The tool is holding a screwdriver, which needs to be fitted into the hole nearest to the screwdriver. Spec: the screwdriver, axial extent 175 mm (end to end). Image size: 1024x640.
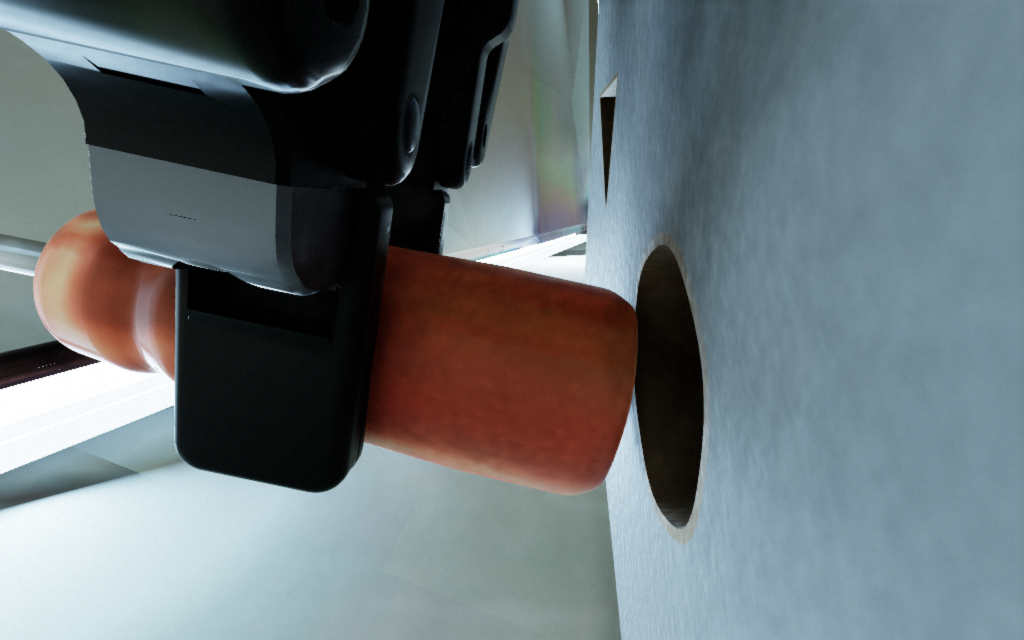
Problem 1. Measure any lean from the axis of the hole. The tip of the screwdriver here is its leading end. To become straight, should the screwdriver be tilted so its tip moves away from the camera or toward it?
It should be tilted so its tip moves toward the camera.
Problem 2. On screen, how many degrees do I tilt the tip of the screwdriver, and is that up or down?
14°, up
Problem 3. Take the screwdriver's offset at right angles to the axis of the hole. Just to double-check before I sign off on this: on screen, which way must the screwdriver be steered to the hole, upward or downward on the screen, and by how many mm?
Upward, 2.0 mm
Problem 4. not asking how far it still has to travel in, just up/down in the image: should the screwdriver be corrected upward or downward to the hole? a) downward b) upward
b
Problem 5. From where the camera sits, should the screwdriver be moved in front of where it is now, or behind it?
in front
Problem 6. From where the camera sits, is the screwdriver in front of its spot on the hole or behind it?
behind
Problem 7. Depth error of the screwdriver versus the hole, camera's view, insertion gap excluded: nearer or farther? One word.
farther
